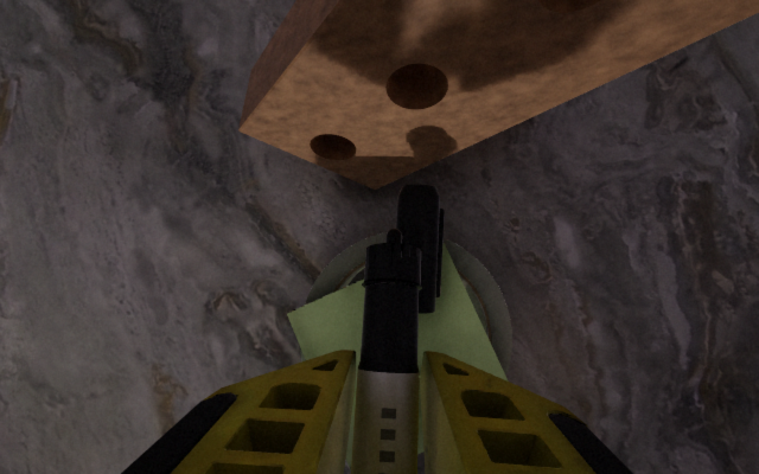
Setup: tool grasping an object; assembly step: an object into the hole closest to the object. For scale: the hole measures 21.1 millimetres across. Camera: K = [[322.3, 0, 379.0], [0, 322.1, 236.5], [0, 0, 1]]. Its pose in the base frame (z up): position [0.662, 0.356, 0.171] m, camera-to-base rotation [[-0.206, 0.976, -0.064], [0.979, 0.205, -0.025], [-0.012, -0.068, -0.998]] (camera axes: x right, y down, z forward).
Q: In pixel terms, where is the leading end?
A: (394, 228)
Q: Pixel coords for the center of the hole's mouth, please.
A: (416, 88)
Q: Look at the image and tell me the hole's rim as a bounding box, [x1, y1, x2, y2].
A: [385, 63, 448, 109]
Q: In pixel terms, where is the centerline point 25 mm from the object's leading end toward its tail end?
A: (390, 311)
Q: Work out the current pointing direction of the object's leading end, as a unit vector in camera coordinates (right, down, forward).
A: [0.05, -0.95, 0.31]
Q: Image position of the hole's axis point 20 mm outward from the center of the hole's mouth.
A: (415, 138)
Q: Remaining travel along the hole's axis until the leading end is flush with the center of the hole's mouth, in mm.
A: 50 mm
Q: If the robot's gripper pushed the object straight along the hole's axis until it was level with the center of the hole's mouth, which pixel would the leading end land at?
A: (399, 96)
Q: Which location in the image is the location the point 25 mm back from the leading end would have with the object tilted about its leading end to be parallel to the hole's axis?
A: (390, 311)
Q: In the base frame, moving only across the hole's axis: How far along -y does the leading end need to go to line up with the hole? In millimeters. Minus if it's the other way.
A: -5
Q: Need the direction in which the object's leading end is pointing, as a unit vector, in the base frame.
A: [-0.96, -0.15, -0.25]
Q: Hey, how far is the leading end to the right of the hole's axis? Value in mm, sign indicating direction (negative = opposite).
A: -6
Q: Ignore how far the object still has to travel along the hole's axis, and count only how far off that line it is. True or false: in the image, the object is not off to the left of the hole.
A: False
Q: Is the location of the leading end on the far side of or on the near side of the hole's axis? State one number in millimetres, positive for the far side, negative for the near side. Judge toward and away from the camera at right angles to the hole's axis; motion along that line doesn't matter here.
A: 4
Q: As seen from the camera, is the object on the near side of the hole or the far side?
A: far
